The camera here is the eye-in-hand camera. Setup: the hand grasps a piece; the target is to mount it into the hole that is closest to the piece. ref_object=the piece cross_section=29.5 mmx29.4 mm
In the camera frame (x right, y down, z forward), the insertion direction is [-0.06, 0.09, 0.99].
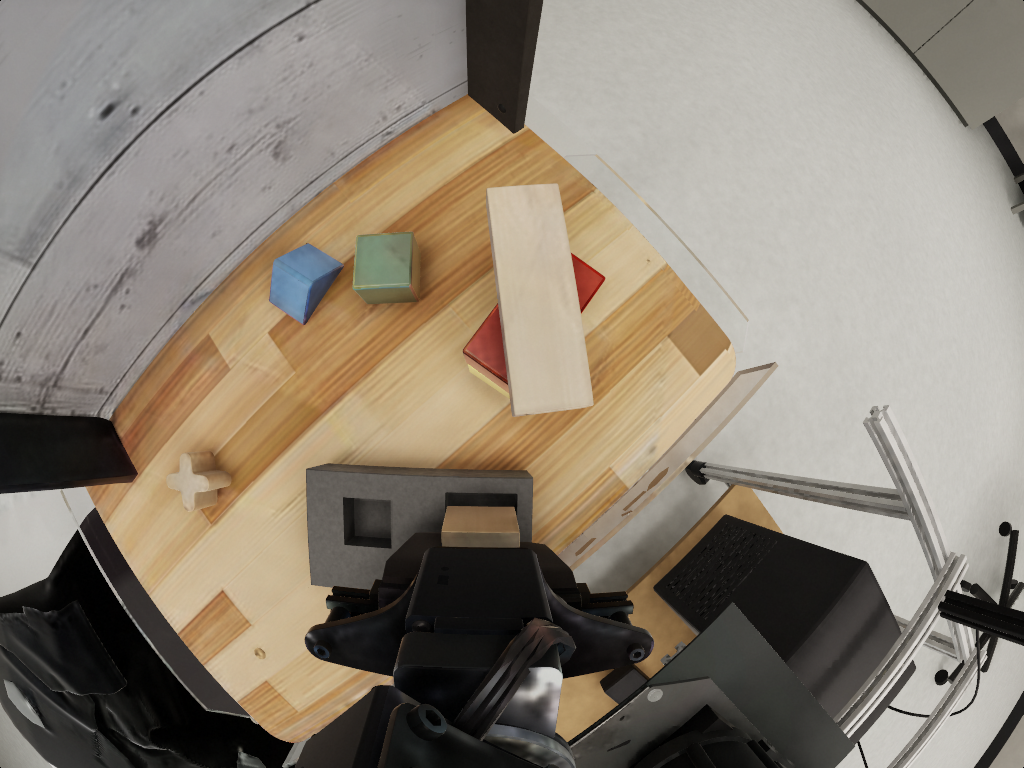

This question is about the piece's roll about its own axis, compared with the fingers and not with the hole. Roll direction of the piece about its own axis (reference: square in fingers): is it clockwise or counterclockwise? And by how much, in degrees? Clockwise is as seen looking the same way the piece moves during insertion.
Counterclockwise, 1 deg

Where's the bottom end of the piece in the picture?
(480, 536)

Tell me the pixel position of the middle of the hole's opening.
(481, 528)

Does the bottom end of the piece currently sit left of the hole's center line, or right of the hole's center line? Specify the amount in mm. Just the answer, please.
Left, 0.2 mm

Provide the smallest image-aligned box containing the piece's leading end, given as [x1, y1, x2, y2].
[447, 505, 514, 565]

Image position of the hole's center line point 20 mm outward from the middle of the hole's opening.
(480, 539)

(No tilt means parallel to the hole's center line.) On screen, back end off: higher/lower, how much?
Lower, 8°

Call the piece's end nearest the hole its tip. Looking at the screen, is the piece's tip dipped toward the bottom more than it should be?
No

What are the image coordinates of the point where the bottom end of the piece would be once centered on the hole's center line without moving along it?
(480, 530)

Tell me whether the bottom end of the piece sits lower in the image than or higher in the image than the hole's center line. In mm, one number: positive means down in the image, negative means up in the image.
3.1

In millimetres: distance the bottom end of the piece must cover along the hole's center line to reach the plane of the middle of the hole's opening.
Unclear when looking along the axis: probably 0 to 6 mm. A look from the side would settle it.

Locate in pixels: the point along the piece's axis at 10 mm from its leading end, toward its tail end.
(480, 545)

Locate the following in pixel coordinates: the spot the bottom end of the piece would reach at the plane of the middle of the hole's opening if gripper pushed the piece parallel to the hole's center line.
(480, 534)
